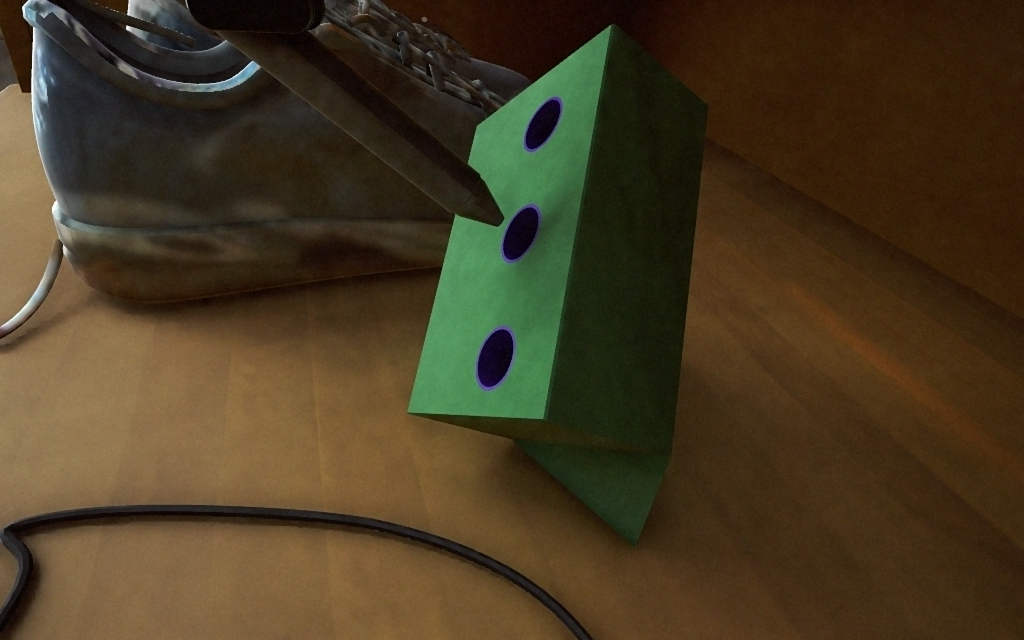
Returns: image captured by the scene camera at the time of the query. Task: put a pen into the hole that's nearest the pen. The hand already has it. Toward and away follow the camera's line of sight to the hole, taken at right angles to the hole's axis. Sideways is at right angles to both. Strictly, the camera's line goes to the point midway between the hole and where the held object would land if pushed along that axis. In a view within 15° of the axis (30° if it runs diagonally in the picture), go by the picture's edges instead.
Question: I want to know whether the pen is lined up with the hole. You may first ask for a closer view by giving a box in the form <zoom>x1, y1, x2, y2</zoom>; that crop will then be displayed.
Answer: <zoom>350, 60, 620, 330</zoom>
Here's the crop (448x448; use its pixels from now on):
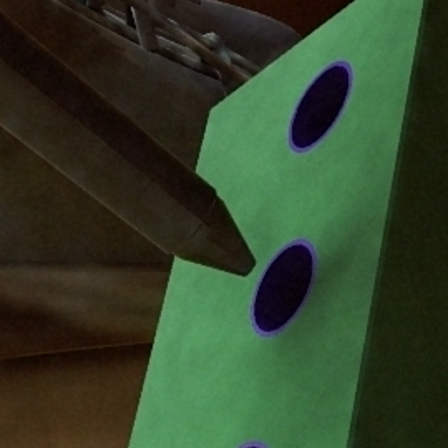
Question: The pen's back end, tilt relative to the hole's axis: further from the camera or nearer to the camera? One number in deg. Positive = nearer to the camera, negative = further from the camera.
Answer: -8
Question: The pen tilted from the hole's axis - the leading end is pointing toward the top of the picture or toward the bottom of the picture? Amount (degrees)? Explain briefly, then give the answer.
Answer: Leading end at (251,270)
30 mm back along its center line: (95,144)
If it were straight, that would be at (80,183)
The difference has a component of 41.6 px toward the top of the picture
At about 7.2 px/mm, that's 41.6 / 7.2 = 5.8 mm
Its back end leans asin(5.8 / 30) = 11° that way, so its leading end points toward the bottom of the picture
So: Down, 11°
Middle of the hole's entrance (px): (282,287)
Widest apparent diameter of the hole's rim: 95 px
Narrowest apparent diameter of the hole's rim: 46 px
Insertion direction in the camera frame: [0.79, 0.31, 0.53]
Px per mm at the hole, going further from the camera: 3.0
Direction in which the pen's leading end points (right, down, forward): [0.74, 0.52, 0.43]
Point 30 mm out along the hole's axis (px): (119,205)
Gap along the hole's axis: 6.5 mm
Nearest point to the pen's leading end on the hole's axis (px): (250,271)
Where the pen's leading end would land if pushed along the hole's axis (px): (283,286)
